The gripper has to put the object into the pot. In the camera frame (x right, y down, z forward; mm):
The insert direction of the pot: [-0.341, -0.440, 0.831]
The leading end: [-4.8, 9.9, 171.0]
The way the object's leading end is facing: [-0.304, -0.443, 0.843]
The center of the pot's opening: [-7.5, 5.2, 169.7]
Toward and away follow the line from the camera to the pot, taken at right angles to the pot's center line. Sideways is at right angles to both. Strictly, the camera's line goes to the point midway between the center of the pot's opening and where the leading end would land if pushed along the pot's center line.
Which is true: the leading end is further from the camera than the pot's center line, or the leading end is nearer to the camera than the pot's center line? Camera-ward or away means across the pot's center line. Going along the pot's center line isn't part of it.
further

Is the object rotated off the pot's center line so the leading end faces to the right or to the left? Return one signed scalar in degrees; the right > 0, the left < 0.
2

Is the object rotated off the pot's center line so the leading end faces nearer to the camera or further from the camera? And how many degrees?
further, 1°
